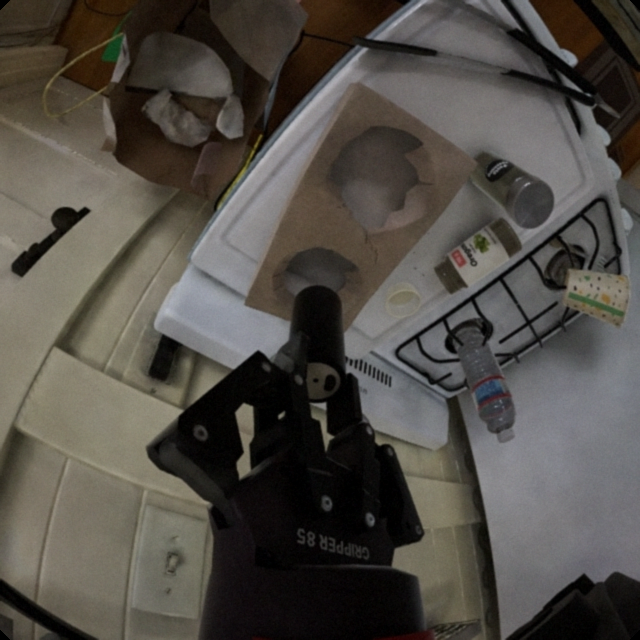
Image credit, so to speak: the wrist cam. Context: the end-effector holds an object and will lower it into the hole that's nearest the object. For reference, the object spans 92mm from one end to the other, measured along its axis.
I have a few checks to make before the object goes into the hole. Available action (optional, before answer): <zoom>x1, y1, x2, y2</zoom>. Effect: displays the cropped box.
<zoom>150, 200, 450, 500</zoom>
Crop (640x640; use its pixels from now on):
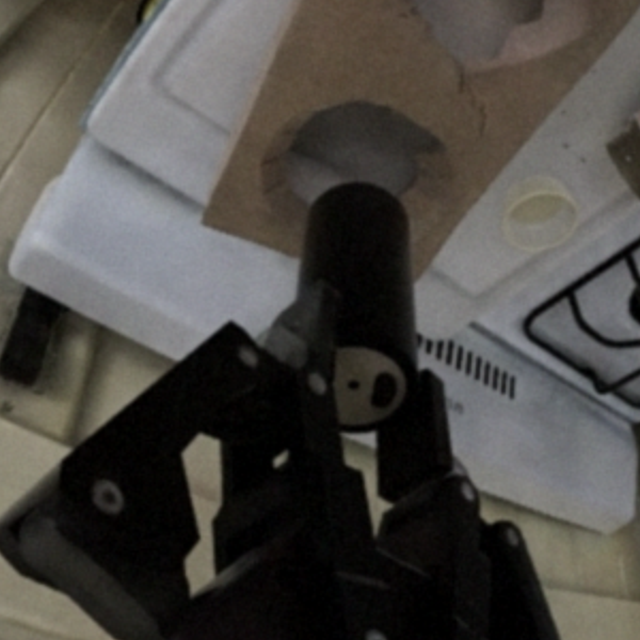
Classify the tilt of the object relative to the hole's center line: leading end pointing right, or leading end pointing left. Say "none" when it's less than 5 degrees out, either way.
none
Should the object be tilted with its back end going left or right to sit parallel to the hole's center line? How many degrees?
right, 1 degree
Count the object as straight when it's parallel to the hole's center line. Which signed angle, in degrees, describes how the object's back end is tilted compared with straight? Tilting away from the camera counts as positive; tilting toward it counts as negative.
-13°
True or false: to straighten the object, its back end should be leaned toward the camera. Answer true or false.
false
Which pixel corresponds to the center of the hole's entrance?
x=357, y=183
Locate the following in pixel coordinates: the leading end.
x=357, y=227
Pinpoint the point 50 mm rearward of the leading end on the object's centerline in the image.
x=354, y=301
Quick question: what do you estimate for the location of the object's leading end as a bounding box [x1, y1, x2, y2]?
[305, 180, 409, 271]
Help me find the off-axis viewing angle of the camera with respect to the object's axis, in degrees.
29 degrees
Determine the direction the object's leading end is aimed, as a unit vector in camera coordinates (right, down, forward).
[0.01, -0.52, 0.86]
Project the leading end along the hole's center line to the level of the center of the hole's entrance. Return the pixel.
x=357, y=185
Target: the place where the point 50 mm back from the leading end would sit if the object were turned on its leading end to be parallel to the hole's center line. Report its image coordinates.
x=357, y=327
